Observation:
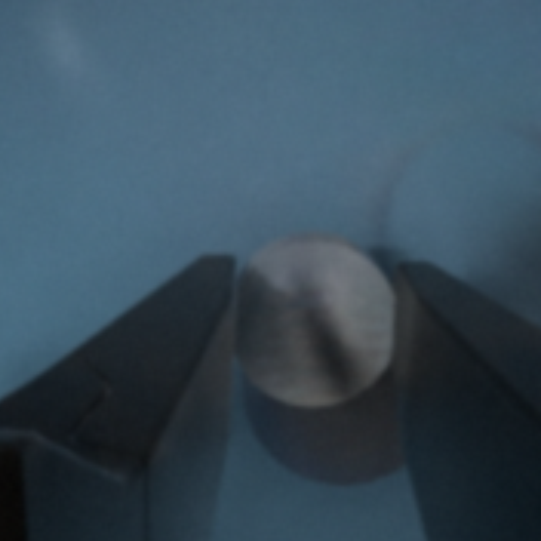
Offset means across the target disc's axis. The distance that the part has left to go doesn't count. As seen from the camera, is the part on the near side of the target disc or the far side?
near
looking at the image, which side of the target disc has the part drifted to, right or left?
left
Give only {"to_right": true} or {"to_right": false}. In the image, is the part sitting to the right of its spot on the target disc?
{"to_right": false}
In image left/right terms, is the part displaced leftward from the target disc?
Yes
